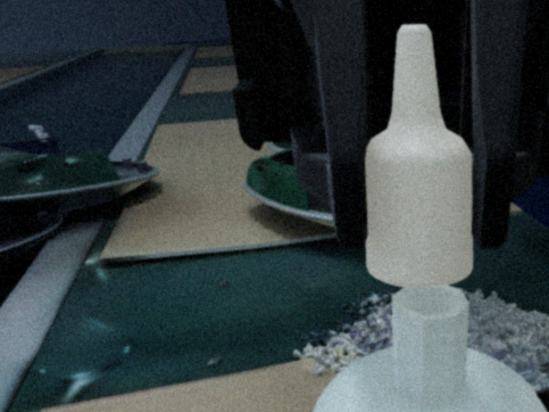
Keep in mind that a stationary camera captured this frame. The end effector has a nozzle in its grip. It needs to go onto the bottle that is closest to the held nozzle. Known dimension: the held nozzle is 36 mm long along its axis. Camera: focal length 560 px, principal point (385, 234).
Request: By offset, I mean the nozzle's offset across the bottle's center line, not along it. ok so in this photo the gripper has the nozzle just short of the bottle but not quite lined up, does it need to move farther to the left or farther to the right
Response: farther to the right
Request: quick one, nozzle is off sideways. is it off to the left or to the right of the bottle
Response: to the left
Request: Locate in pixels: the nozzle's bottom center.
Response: (419, 264)
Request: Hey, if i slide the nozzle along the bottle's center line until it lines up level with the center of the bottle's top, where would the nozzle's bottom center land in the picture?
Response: (419, 305)
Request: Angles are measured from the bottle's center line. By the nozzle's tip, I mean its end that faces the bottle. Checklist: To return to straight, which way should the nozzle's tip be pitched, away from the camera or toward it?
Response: The tip should be pitched 2° away from the camera.
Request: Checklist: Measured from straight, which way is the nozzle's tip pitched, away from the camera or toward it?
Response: The tip is pitched 2° toward the camera.
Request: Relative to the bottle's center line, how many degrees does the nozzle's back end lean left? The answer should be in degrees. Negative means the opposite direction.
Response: -1
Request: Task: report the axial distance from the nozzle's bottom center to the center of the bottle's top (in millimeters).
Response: 7.5 mm
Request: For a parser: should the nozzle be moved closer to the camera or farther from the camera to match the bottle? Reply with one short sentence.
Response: It should be moved farther from the camera.
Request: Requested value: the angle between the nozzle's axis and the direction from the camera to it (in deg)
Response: 66 degrees
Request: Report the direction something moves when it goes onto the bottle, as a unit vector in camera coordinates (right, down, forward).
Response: [0.03, 0.92, 0.39]
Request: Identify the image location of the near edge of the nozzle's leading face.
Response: (419, 288)
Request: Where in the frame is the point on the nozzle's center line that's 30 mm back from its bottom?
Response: (420, 71)
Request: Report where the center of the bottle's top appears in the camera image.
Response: (429, 299)
